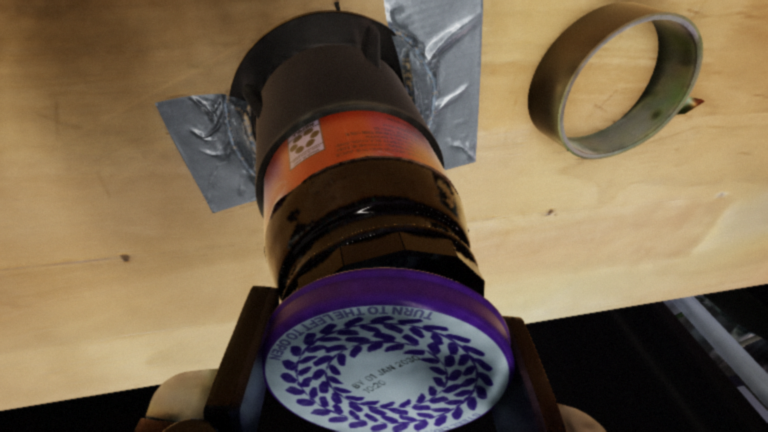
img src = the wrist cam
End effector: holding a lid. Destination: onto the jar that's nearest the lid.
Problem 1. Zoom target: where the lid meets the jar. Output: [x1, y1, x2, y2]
[270, 52, 650, 432]
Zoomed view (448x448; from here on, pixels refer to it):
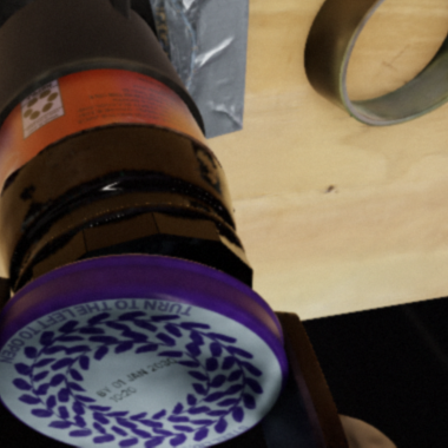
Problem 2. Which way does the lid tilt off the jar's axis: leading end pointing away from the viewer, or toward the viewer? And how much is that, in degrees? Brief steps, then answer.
Leading end at (137, 353)
10 mm back along its center line: (137, 393)
If it were straight, that would be at (147, 393)
The difference has a component of 1.7 px toward the viewer
At about 2.15 px/mm, that's 1.7 / 2.15 = 0.8 mm
Its rear end leans asin(0.8 / 10) = 5° that way, so its leading end points away from the viewer
So: Away, 5 degrees
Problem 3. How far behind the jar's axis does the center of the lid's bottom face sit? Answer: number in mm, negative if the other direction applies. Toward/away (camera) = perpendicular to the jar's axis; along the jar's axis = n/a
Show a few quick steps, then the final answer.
Leading end at (137, 353), jar at (141, 320)
Gap along the axis ≈ 8.7 mm
Pushed straight on, it lands at (130, 321)
Its miss has a component of 1.2 px toward the viewer
Scale that way ≈ 2.29 px/mm
Offset = 1.2 / 2.29 = 0.5 mm
So: -0.5
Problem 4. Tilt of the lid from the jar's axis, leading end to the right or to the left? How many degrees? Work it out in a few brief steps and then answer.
Leading end at (137, 353)
10 mm back along its center line: (137, 393)
If it were straight, that would be at (147, 393)
The difference has a component of 10.3 px to the left
At about 4.61 px/mm, that's 10.3 / 4.61 = 2.2 mm
Its rear end leans asin(2.2 / 10) = 13° that way, so its leading end points to the right
So: Right, 13 degrees
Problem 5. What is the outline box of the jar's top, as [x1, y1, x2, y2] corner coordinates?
[17, 234, 253, 383]
